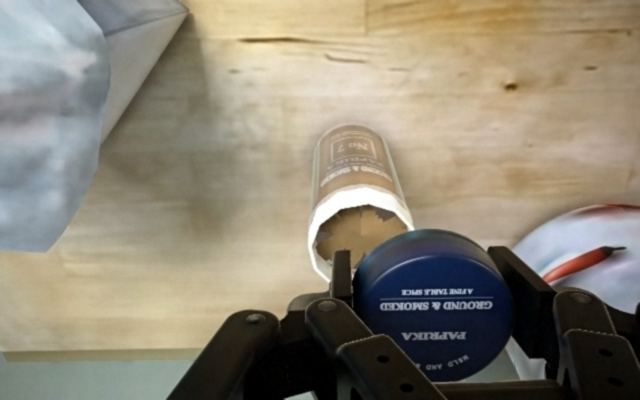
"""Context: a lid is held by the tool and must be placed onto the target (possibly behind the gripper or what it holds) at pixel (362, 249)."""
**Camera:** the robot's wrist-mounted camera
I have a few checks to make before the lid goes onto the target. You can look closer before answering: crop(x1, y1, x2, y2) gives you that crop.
crop(260, 50, 610, 400)
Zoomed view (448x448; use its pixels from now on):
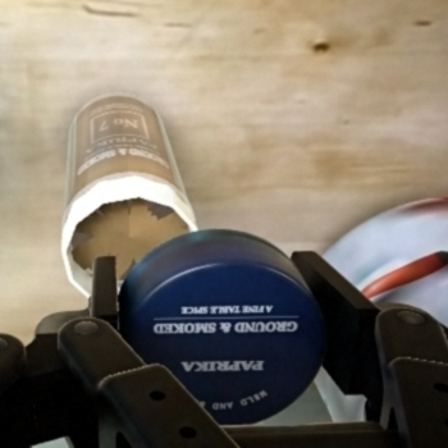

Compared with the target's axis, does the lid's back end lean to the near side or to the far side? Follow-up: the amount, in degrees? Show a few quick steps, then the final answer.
If it were straight, the lid would be seen about 41° from end-on
It's seen about 36° from end-on
Its back end leans 41 - 36 = 5° to the near side, so its leading end points to the far side
Answer: near side, 5 degrees

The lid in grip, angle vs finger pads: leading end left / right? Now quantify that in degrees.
right, 1 degree
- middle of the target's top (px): [131, 255]
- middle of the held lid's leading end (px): [210, 315]
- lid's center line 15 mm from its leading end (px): [222, 349]
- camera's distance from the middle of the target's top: 19.1 cm
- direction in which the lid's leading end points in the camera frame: [0.02, -0.37, 0.93]
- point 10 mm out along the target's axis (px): [134, 273]

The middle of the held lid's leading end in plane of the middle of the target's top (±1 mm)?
no
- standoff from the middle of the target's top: 34.9 mm
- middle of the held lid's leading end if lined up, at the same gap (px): [142, 325]
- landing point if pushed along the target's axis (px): [188, 245]
